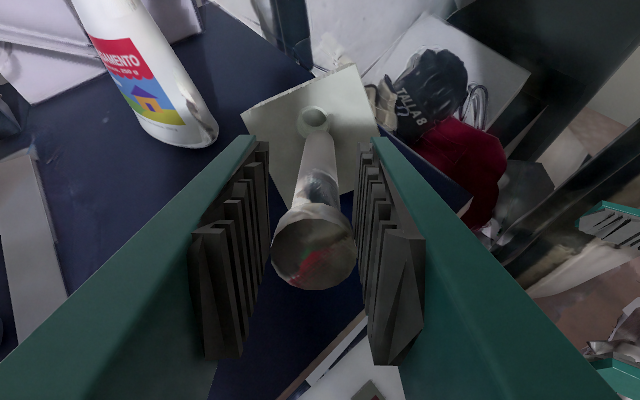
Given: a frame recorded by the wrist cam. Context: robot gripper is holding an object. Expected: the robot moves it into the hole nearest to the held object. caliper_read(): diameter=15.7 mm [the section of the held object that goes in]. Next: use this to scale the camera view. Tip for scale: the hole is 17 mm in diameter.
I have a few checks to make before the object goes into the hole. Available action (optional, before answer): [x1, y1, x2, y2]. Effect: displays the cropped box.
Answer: [260, 90, 390, 220]
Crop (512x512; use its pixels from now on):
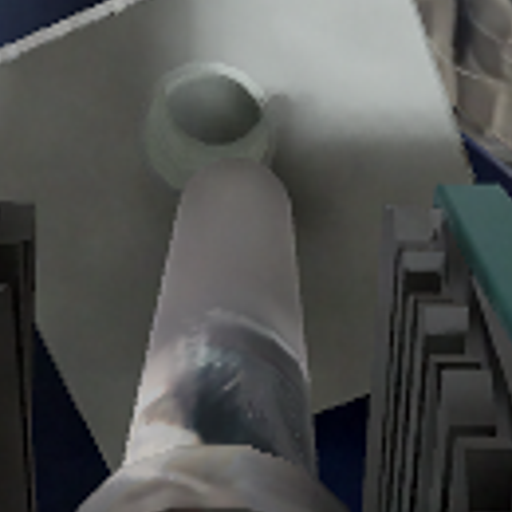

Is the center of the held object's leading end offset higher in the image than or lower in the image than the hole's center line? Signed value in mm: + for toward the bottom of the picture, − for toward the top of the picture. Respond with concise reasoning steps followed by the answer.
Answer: Leading end at [234, 212], hole at [205, 135]
Gap along the axis ≈ 2.0 mm
Pushed straight in, it lands at [235, 209]
Its miss has a component of 74.3 px toward the bottom of the picture
Scale that way ≈ 7.06 px/mm
Offset = 74.3 / 7.06 = 10.5 mm
Answer: 10.5

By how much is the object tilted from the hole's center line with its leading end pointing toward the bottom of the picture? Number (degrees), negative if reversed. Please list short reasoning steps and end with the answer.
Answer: Leading end at [234, 212]
50 mm back along its center line: [228, 338]
If it were straight, that would be at [223, 327]
The difference has a component of 11.3 px toward the bottom of the picture
At about 9.03 px/mm, that's 11.3 / 9.03 = 1.3 mm
Its rear end leans asin(1.3 / 50) = 1° that way, so its leading end points toward the top of the picture
Answer: -1

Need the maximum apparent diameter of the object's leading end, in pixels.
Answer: 113 px

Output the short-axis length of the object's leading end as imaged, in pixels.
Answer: 108 px

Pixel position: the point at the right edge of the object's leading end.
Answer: [291, 213]

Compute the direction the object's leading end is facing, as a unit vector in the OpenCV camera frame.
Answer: [0.01, -0.43, 0.90]

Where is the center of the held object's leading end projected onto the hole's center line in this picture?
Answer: [205, 137]
